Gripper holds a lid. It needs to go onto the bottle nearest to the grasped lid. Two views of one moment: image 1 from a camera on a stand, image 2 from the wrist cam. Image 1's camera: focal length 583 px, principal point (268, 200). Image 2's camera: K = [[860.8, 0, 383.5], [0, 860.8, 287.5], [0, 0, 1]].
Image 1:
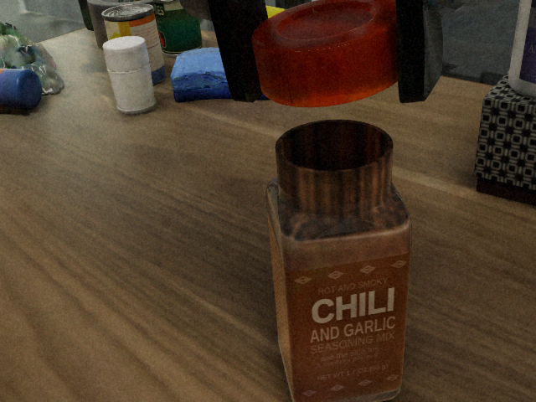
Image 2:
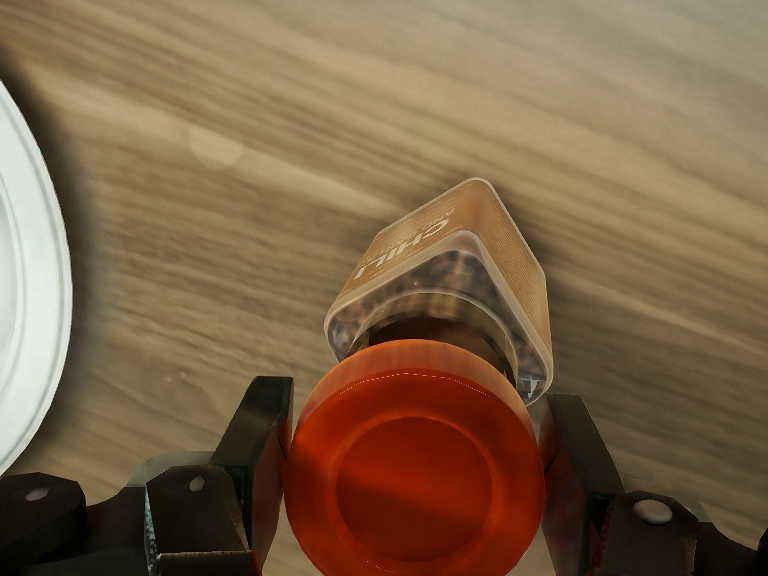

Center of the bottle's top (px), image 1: (333, 143)
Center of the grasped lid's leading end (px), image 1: (333, 72)
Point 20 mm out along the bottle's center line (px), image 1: (332, 83)
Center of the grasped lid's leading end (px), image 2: (414, 455)
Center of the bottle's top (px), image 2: (426, 394)
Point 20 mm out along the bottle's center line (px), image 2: (415, 439)
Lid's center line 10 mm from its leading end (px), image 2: (413, 478)
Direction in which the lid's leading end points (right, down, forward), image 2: [0.04, -0.22, 0.97]
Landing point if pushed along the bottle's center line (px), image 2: (426, 402)
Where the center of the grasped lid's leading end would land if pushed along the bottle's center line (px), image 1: (335, 141)
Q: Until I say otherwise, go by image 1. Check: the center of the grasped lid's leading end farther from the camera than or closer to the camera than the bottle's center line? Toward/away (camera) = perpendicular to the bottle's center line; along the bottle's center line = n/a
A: Farther
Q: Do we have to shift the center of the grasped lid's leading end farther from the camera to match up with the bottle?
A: No
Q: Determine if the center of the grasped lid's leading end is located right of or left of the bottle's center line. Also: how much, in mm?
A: 0.5 mm right
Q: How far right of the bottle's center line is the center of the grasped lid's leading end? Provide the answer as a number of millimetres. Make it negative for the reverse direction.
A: +0.5
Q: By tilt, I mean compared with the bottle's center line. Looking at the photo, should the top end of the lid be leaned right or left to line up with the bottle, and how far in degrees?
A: Right, 7°
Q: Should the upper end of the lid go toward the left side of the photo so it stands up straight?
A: No
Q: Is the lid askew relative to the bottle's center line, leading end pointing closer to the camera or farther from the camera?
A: Farther
